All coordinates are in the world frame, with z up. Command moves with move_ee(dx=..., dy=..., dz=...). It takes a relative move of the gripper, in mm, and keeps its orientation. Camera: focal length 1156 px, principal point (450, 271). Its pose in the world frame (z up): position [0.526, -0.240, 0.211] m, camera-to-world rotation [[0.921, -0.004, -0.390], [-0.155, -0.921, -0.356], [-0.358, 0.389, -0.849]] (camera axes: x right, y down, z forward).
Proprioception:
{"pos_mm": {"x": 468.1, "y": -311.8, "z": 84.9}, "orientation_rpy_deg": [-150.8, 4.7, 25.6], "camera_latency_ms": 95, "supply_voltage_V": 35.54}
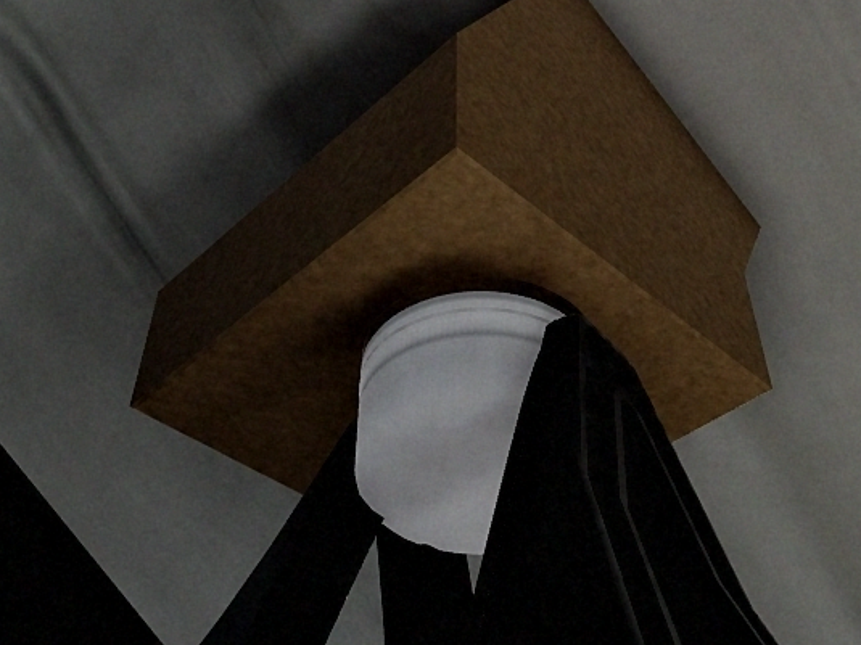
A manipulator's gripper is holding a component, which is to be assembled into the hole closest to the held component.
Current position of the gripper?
{"x": 468.1, "y": -311.8, "z": 84.9}
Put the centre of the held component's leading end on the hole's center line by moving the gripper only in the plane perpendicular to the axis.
move_ee(dx=-2.7, dy=-10.6, dz=-4.1)
